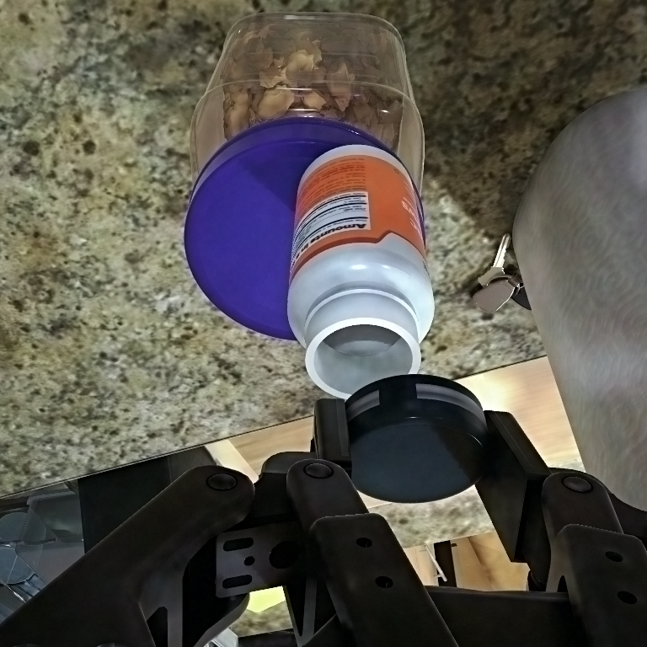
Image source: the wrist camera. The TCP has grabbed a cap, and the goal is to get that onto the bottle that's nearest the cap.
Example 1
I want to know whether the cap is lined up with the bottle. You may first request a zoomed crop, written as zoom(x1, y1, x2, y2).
zoom(250, 170, 600, 520)
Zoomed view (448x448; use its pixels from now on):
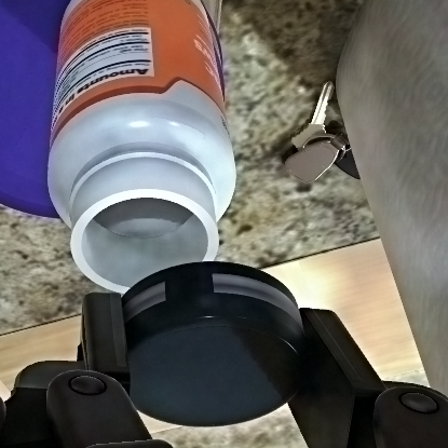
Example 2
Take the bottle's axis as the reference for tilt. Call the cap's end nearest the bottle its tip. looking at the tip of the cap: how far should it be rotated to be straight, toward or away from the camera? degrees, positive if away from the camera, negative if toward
+3°
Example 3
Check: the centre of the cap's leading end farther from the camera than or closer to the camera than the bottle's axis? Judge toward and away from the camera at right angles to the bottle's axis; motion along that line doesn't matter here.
closer
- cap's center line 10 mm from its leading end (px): (208,362)
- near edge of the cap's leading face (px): (202,260)
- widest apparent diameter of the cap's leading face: 187 px
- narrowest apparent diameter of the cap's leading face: 114 px
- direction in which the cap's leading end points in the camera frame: [0.02, -0.69, 0.72]
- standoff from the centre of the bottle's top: 31.2 mm
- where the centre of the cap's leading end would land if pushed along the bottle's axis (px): (193,220)
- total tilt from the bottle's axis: 3°
